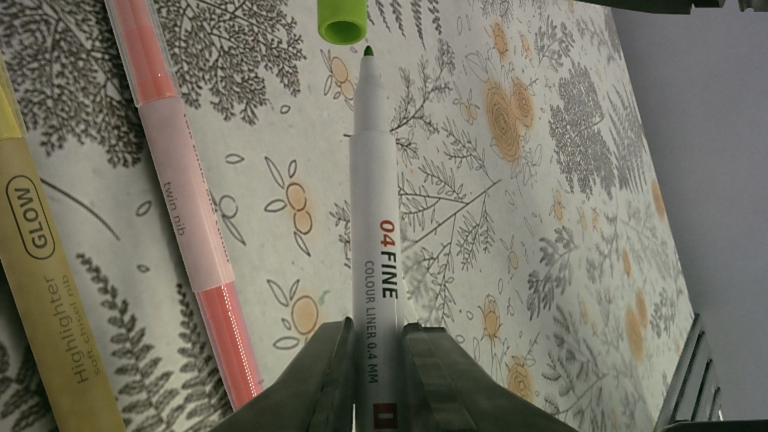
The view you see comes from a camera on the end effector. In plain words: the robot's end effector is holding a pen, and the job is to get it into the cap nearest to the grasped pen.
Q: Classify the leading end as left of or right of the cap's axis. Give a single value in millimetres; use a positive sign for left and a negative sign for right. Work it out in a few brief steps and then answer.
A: Leading end at (368, 45), cap at (342, 31)
Gap along the axis ≈ 2.0 mm
Pushed straight in, it lands at (368, 37)
Its miss has a component of 25.4 px right
Scale that way ≈ 4.44 px/mm
Offset = 25.4 / 4.44 = 5.7 mm
Answer: -5.7
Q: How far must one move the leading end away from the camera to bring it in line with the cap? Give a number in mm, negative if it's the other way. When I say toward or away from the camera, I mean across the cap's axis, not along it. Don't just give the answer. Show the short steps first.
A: Leading end at (368, 45), cap at (342, 31)
Gap along the axis ≈ 2.0 mm
Pushed straight in, it lands at (368, 37)
Its miss has a component of 6.6 px farther from the camera
Scale that way ≈ 2.49 px/mm
Offset = 6.6 / 2.49 = 2.7 mm
Answer: -2.7
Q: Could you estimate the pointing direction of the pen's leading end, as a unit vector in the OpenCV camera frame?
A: [-0.04, -0.94, 0.33]
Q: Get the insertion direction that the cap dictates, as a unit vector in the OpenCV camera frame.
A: [-0.03, -0.94, 0.34]
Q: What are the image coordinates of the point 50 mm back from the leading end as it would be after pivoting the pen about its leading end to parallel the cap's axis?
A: (375, 257)
